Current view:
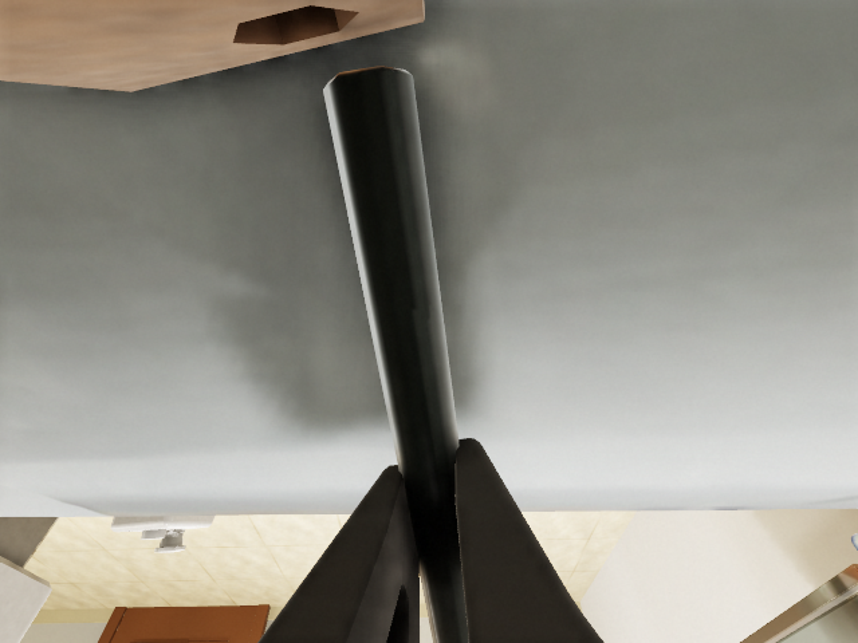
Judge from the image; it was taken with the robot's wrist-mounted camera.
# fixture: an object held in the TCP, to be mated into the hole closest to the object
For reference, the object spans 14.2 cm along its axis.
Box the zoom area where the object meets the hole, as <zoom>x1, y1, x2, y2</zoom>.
<zoom>130, 0, 580, 450</zoom>
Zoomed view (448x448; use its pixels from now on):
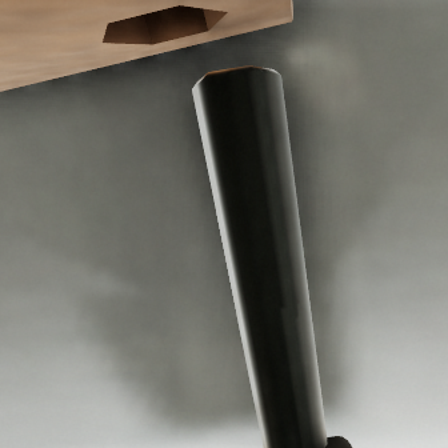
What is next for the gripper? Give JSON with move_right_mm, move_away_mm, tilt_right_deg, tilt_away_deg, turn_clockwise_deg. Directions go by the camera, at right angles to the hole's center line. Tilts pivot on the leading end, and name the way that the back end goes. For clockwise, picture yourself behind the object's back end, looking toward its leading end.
{"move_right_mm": -5.2, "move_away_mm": -3.8, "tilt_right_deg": 4, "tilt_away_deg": 4, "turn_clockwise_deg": 0}
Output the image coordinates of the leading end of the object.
[235, 75]
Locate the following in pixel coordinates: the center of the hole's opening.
[164, 27]
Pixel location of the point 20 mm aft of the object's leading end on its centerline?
[266, 271]
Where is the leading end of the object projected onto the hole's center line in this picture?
[179, 81]
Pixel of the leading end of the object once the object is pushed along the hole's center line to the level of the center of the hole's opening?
[224, 26]
